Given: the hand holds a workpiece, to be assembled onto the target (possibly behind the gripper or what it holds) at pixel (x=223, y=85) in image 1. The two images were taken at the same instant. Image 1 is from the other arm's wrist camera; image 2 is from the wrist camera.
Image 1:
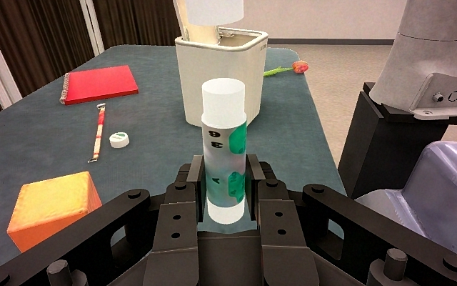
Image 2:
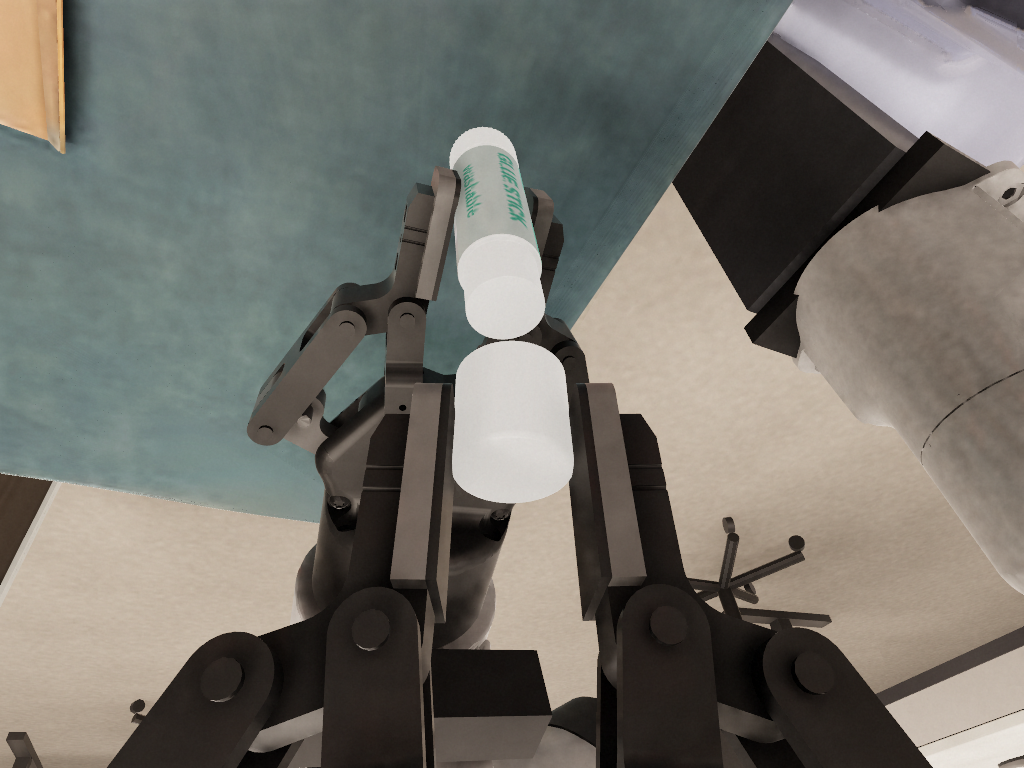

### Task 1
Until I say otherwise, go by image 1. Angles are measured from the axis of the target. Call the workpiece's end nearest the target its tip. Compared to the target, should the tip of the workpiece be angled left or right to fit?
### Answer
Left.
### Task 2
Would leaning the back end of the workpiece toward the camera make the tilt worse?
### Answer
Yes
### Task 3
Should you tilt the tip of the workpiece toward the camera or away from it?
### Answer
toward
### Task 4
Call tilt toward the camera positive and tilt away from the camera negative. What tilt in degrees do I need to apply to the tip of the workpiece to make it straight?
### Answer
+3°
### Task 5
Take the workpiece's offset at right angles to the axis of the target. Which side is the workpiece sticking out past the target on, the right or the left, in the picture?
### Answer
left
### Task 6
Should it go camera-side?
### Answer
Yes.
